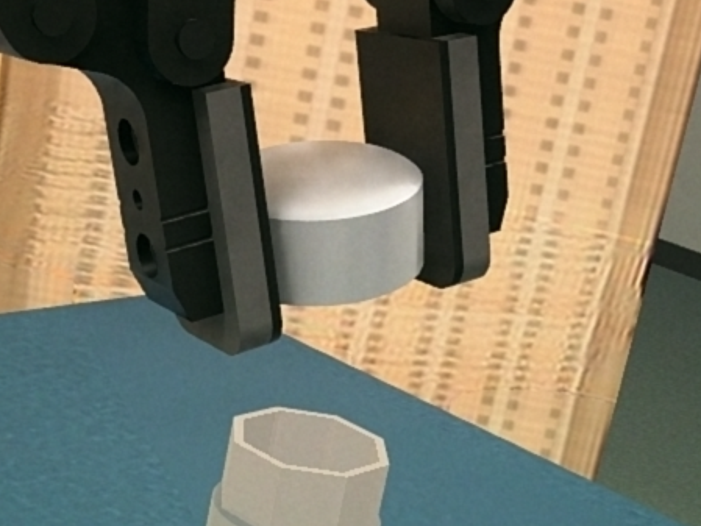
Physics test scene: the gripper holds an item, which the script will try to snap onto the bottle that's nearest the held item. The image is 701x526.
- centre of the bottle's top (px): (310,440)
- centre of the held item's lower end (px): (321,261)
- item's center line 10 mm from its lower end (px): (318,199)
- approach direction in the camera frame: [-0.19, 0.94, 0.27]
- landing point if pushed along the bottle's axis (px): (289,423)
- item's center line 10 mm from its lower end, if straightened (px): (333,196)

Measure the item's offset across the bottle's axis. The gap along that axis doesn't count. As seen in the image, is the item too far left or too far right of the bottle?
Too far left

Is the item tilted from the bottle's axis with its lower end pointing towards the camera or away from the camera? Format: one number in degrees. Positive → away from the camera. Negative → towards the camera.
+10

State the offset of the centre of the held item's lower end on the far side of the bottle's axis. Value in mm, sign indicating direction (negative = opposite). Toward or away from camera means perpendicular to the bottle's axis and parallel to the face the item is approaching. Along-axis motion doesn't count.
+4.9

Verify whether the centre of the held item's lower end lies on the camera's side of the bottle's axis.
no

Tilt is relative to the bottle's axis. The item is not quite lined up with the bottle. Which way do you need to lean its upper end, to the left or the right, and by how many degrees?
To the right, 12°

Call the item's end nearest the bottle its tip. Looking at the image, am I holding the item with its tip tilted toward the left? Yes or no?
No
